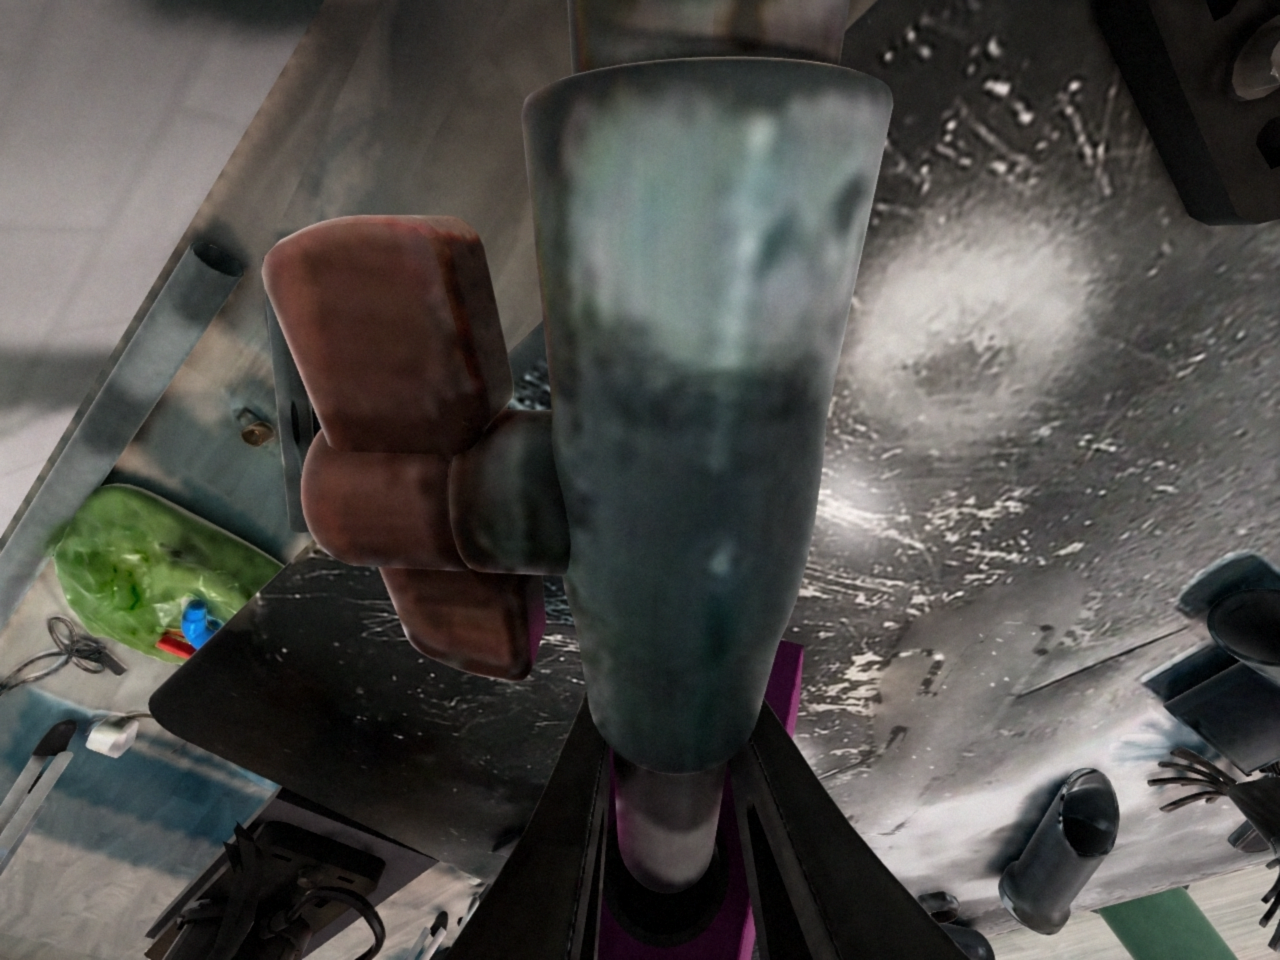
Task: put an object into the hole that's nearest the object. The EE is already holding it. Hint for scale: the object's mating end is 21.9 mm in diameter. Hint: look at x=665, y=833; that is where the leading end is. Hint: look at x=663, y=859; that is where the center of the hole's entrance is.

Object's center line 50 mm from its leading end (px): x=671, y=694
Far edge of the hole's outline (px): x=653, y=800
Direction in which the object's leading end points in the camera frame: [0.01, 0.87, 0.50]
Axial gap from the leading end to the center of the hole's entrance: 3 mm
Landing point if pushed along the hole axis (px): x=667, y=841

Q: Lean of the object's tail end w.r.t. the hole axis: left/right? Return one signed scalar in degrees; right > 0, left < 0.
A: 6

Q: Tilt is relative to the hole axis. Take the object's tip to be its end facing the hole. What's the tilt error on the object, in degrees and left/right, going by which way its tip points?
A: 6° left

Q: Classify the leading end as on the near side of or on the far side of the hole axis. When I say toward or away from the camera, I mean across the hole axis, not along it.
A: Far side

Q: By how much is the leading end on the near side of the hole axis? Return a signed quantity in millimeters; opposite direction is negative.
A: -3

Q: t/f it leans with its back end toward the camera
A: true

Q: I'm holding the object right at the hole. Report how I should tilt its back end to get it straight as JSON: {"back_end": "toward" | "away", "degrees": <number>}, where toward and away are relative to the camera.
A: {"back_end": "away", "degrees": 3}

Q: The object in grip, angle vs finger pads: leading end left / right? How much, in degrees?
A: 0°
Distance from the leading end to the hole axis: 4 mm
